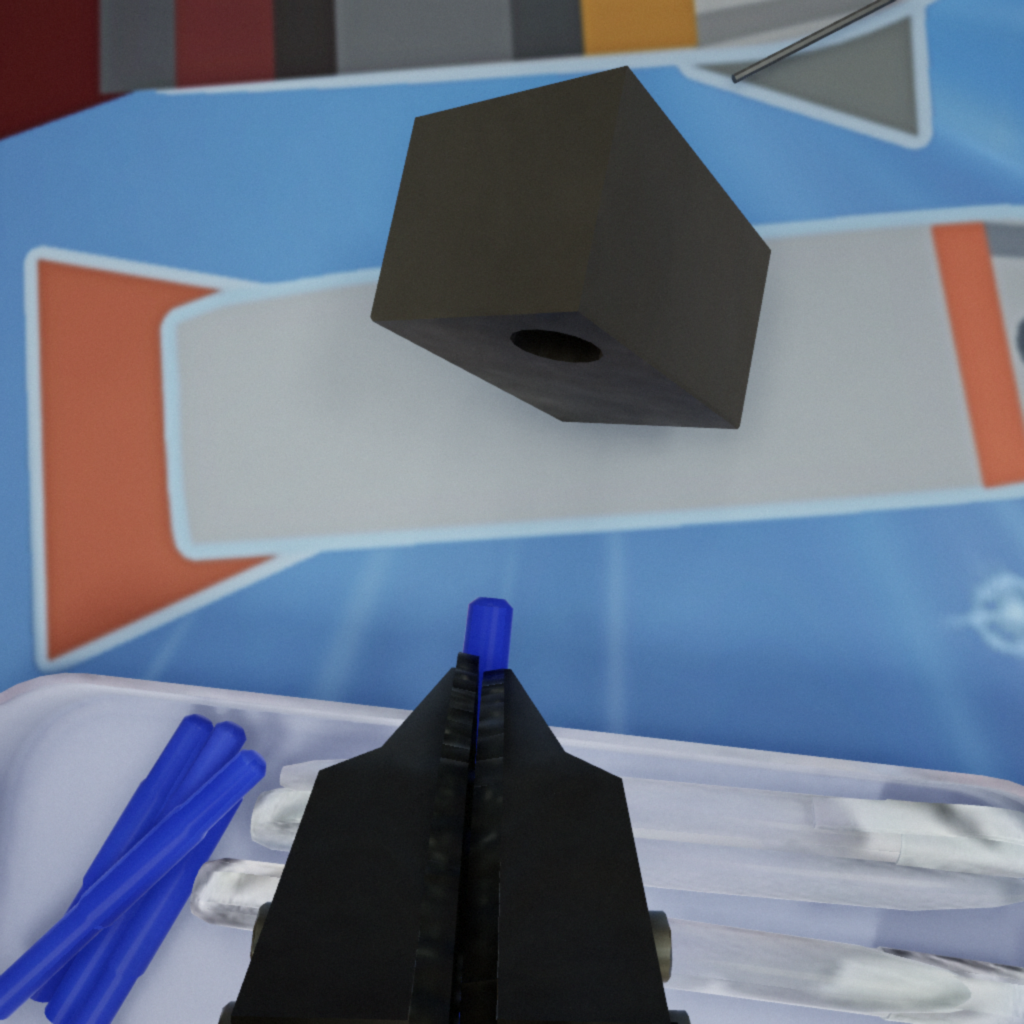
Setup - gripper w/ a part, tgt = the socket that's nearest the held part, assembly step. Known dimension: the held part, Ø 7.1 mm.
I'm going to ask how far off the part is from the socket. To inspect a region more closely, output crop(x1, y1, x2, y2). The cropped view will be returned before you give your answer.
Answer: crop(290, 320, 900, 930)
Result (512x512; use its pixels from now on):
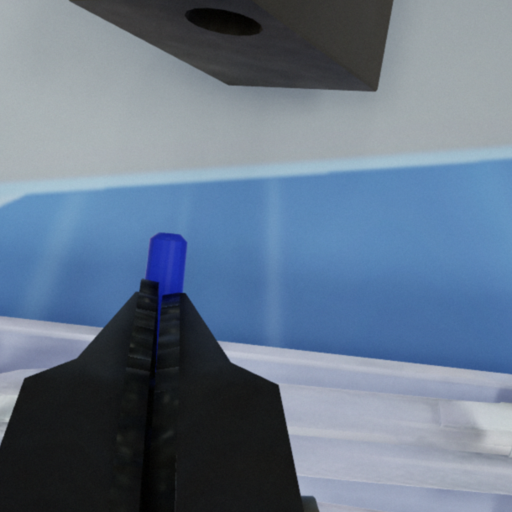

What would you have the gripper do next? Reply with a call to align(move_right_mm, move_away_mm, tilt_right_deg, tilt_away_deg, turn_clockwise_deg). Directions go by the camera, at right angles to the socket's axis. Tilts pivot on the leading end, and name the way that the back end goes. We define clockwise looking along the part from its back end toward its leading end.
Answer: align(1.7, -1.7, -5, 0, 0)
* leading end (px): (169, 233)
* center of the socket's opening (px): (223, 22)
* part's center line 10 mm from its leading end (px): (162, 297)
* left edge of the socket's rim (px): (184, 14)
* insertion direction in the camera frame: [0.20, -0.98, 0.10]
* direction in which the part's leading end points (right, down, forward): [0.10, -0.99, 0.09]
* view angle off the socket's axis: 73.1°
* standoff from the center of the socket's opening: 34.5 mm
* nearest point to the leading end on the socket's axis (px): (180, 235)
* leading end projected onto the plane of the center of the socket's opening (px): (212, 23)
